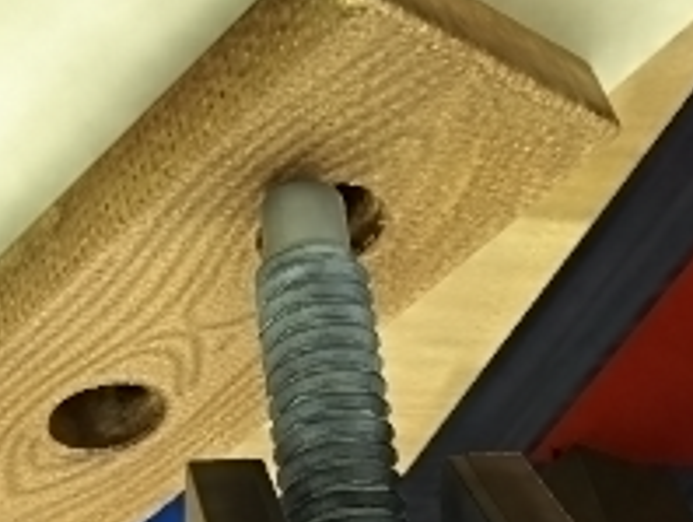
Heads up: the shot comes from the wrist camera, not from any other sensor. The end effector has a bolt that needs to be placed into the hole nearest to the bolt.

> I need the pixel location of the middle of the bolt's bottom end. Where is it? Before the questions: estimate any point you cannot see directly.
(300, 201)
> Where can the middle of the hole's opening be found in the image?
(321, 229)
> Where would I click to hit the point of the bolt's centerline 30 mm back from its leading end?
(337, 471)
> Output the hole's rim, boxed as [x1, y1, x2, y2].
[259, 186, 382, 270]
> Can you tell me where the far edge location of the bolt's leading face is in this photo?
(308, 223)
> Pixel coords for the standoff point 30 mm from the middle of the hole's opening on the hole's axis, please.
(406, 467)
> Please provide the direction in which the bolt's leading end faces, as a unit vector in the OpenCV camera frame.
[-0.05, -0.85, 0.53]
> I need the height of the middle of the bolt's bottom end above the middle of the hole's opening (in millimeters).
3 mm
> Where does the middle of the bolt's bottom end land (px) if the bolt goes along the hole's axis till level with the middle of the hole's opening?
(292, 180)
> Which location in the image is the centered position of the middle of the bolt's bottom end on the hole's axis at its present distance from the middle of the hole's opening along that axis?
(328, 250)
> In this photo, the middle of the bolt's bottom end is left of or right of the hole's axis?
Left
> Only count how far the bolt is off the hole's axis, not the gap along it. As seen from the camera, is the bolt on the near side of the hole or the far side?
near
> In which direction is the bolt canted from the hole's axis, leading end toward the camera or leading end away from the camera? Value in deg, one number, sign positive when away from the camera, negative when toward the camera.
-3.7
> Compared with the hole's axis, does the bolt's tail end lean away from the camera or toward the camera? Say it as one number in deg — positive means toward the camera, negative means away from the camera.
-3.7
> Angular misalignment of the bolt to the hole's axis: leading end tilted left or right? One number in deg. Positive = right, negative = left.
9.6
